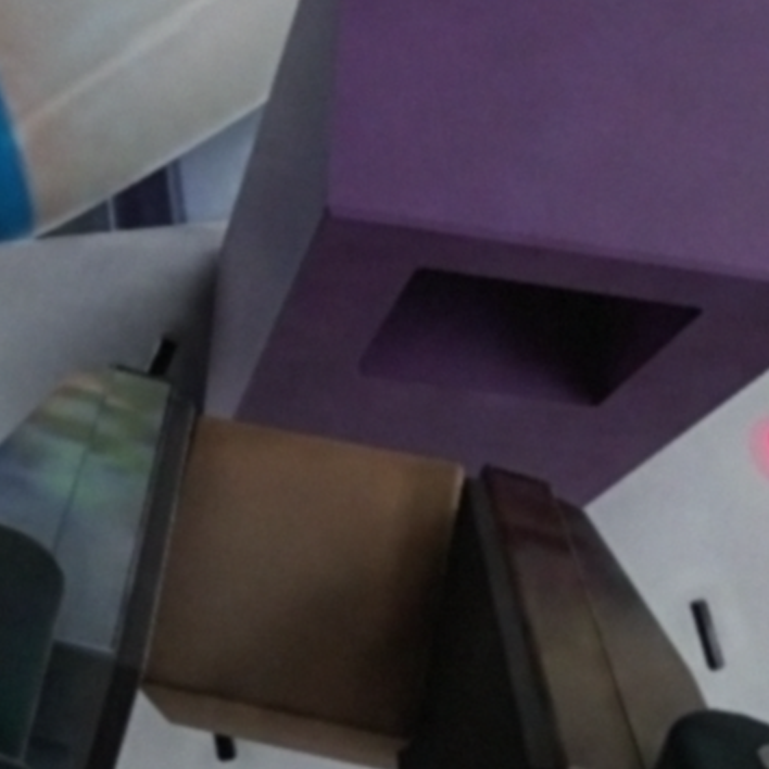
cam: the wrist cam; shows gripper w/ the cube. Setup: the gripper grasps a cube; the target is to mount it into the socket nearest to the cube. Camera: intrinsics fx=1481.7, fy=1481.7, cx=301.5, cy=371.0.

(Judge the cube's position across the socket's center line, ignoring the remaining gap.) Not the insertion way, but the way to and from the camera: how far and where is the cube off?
4.9 mm too far from the camera

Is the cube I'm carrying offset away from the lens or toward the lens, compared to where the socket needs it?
It's offset away from the lens.

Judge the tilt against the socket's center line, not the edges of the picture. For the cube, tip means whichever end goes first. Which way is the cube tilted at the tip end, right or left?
Right

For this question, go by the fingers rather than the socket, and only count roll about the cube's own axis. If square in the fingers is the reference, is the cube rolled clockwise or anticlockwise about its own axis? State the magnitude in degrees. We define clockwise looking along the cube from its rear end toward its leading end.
14° anticlockwise

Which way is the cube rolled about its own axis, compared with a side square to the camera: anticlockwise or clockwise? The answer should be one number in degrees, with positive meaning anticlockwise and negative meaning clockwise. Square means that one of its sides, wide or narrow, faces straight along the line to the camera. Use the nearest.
+6

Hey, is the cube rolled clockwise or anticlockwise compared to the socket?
Anticlockwise

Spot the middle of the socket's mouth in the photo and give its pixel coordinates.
[515, 343]

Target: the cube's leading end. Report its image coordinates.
[333, 479]

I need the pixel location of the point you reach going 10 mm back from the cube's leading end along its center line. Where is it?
[305, 604]

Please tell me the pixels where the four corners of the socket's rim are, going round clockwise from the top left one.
[417, 266], [706, 308], [596, 407], [350, 374]

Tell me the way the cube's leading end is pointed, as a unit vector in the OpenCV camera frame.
[0.22, -0.91, 0.36]

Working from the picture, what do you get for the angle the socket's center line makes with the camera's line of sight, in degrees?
67
